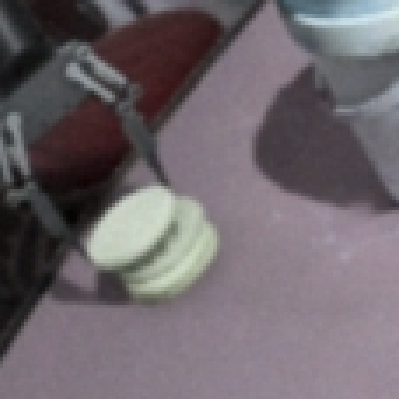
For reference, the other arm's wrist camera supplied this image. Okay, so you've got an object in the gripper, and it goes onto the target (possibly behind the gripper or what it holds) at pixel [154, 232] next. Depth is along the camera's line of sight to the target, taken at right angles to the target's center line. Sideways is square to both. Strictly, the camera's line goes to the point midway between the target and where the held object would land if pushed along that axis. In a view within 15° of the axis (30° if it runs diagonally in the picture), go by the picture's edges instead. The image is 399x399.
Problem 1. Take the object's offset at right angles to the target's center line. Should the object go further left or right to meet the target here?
right
